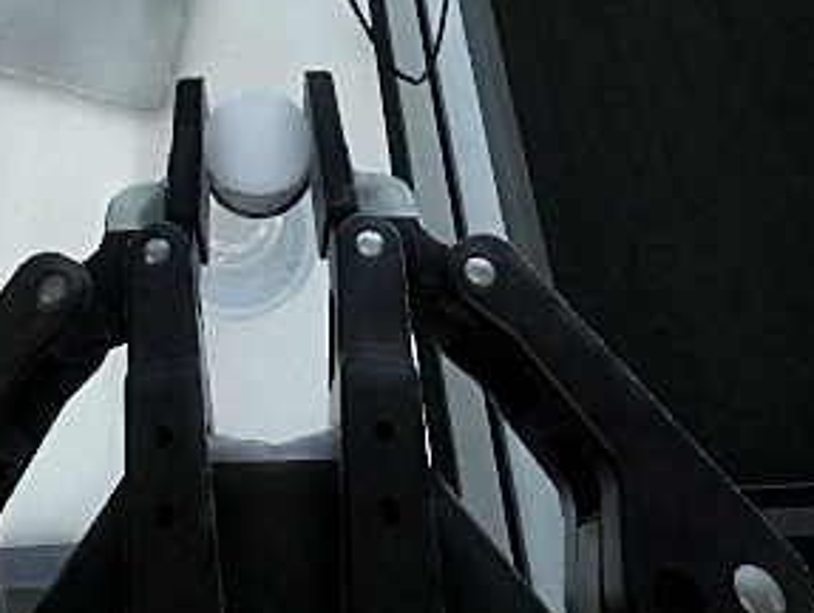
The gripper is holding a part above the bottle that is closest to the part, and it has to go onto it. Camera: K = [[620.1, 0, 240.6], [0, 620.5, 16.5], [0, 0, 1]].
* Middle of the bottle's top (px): (231, 210)
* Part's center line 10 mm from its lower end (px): (257, 149)
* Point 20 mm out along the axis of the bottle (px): (230, 203)
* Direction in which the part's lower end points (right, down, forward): [0.03, 0.51, 0.86]

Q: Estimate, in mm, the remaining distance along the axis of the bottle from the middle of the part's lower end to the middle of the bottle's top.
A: Unclear from nearly end-on: about 15 to 34 mm. A side view would help.
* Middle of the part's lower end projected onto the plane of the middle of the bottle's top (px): (255, 176)
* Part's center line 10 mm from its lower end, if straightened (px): (258, 156)
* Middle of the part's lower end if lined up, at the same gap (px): (230, 202)

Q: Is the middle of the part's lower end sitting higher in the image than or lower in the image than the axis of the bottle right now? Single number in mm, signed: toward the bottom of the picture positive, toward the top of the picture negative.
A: -9

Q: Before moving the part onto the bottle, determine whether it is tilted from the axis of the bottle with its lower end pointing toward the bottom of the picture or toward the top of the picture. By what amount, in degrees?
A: 9 degrees down

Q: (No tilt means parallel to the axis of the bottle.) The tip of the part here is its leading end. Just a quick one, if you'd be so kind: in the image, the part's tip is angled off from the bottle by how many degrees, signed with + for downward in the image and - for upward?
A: +9°

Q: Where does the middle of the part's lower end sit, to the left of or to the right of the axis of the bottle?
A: Right
